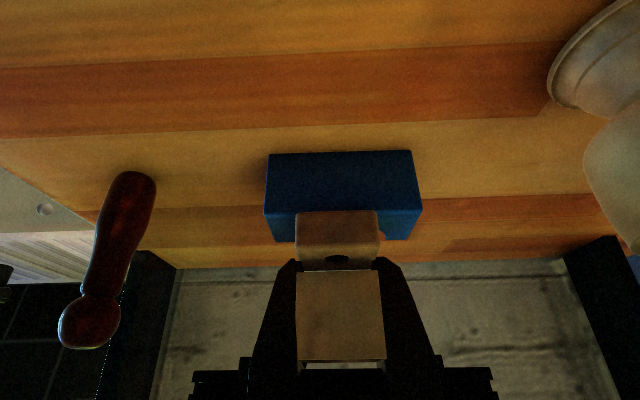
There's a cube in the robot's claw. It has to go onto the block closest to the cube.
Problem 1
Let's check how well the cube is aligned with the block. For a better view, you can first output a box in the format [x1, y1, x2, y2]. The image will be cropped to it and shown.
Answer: [250, 220, 430, 400]
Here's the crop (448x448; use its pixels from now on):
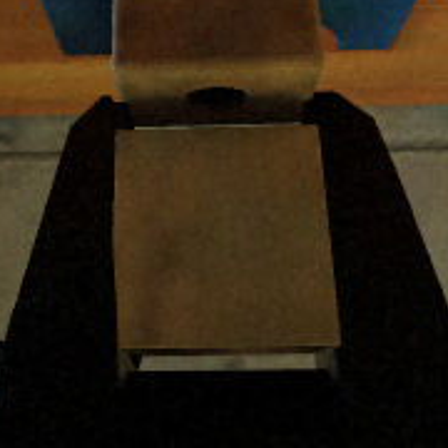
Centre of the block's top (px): (217,100)
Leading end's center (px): (217,152)
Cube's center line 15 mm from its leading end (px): (221,251)
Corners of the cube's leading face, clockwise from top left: (115,129), (318,123), (302,171), (136,175)
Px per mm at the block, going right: 6.5
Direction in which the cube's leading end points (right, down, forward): [-0.01, -0.87, 0.49]
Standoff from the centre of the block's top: 5.5 mm
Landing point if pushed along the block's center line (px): (216,119)

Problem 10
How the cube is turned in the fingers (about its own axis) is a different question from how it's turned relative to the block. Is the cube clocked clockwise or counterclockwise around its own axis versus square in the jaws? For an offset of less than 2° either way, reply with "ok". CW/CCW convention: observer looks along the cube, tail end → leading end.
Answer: ok

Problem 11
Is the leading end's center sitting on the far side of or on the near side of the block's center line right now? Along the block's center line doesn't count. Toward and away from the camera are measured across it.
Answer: Far side

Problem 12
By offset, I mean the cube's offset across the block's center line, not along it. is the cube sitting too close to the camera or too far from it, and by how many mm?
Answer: too far from the camera, 9.8 mm

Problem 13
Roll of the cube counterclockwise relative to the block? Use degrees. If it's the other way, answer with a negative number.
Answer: 1

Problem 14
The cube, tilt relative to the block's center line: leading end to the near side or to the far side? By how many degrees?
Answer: 0°
